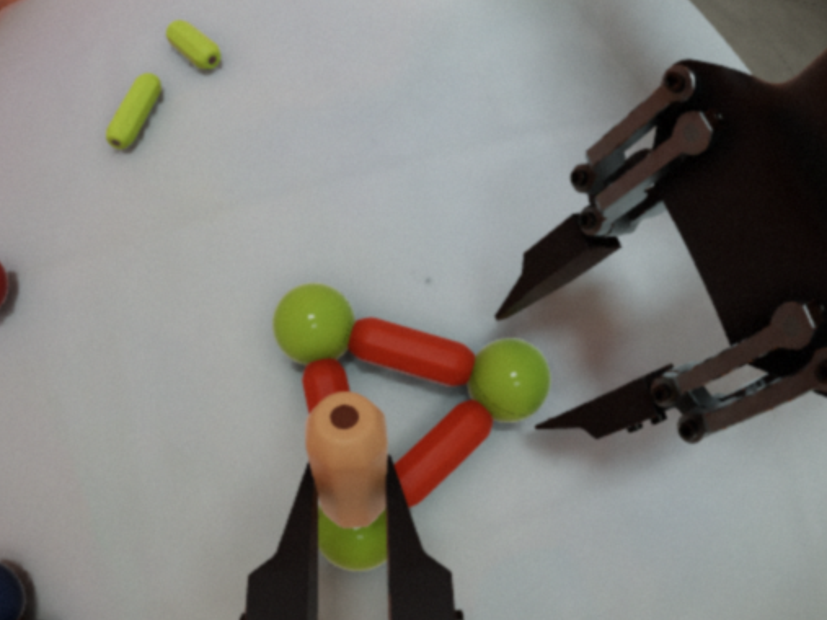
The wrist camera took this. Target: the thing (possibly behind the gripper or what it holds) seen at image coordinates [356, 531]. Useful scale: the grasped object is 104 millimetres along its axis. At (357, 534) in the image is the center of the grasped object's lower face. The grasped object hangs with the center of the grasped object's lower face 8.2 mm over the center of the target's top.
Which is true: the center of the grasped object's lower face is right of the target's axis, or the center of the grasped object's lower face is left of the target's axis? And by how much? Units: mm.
Right, 0.4 mm
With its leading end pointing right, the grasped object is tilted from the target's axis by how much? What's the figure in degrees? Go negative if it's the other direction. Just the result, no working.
1
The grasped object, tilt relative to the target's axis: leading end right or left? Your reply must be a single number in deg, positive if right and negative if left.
1
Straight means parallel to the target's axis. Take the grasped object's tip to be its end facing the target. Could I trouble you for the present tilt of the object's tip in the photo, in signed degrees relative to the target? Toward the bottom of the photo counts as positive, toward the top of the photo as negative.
+24°
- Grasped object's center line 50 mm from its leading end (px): (350, 472)
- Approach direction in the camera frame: [0.04, 0.35, 0.93]
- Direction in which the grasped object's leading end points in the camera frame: [0.05, 0.71, 0.71]
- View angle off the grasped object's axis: 18°
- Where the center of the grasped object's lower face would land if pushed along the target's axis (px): (357, 532)
